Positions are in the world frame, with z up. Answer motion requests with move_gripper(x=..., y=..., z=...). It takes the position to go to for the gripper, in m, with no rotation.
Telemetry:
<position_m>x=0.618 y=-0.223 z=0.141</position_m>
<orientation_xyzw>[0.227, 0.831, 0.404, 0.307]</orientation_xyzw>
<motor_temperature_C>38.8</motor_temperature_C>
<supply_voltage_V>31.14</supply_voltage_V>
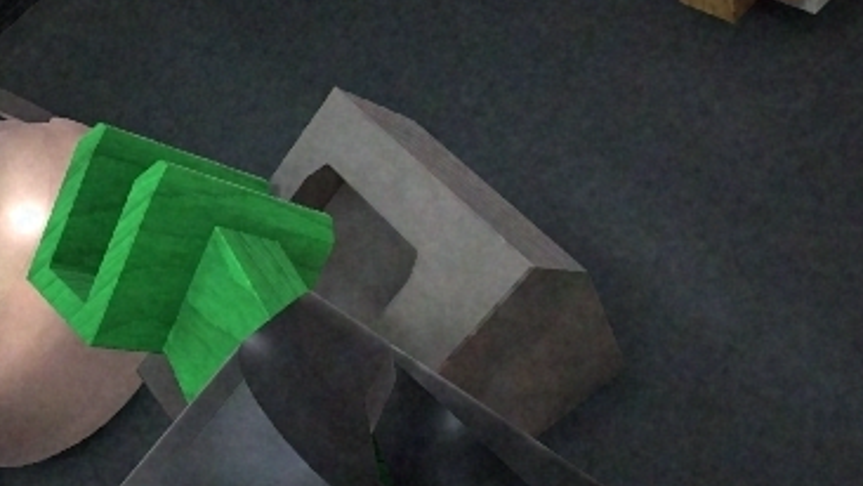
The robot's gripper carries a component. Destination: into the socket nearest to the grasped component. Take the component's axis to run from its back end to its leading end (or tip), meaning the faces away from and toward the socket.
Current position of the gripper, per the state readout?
x=0.618 y=-0.223 z=0.141
